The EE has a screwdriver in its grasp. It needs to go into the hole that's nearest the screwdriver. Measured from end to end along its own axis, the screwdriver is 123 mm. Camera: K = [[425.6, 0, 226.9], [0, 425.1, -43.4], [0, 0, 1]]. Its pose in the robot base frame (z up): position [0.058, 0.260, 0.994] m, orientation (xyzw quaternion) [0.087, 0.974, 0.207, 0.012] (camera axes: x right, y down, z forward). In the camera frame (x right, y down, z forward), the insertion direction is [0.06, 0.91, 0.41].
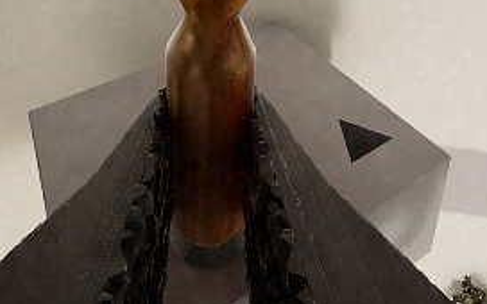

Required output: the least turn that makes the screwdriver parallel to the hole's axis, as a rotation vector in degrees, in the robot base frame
[0, 0, 5]
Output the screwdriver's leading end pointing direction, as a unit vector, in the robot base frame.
[0.21, 0.98, 0.01]
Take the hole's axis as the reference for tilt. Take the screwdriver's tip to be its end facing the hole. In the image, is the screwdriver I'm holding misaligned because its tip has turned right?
No
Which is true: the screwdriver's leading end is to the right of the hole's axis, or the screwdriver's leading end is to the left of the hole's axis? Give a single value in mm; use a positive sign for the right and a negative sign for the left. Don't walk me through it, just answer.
0.1
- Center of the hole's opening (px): [209, 226]
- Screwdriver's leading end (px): [208, 214]
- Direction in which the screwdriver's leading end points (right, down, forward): [-0.03, 0.92, 0.40]
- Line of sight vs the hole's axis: 34°
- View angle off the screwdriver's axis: 35°
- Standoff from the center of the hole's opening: 4.7 mm
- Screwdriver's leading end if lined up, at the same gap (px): [207, 213]
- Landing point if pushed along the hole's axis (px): [209, 228]
